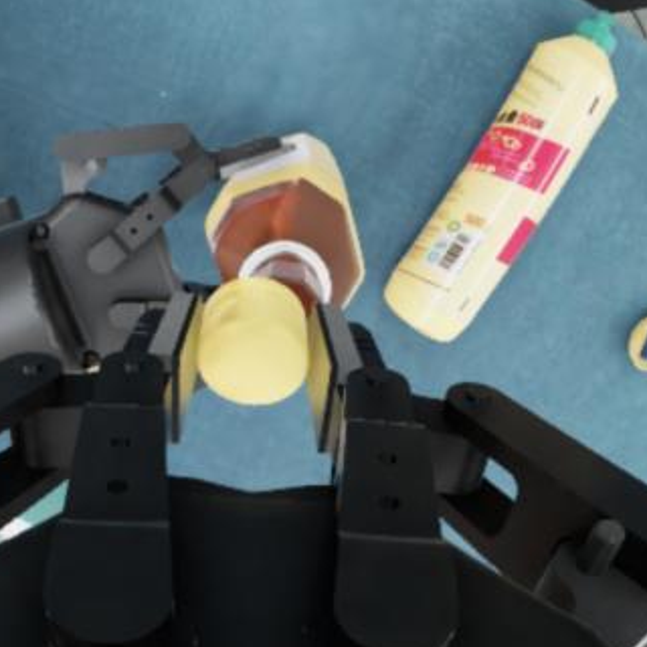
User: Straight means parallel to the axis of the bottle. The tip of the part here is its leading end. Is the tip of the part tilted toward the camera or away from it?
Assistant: toward

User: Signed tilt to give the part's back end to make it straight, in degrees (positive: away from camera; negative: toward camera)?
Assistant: -10°

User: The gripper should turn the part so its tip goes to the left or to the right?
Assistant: So the tip goes to the right.

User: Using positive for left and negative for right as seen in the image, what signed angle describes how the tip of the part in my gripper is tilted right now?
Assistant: 4°

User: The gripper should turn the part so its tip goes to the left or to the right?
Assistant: So the tip goes to the right.

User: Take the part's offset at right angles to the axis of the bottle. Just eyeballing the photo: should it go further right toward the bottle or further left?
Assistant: It should go further right.

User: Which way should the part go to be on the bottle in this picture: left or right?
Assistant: right

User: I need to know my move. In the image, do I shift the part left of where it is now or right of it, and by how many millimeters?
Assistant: Right of it, 7 mm

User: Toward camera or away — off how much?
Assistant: 1 mm away from the camera.
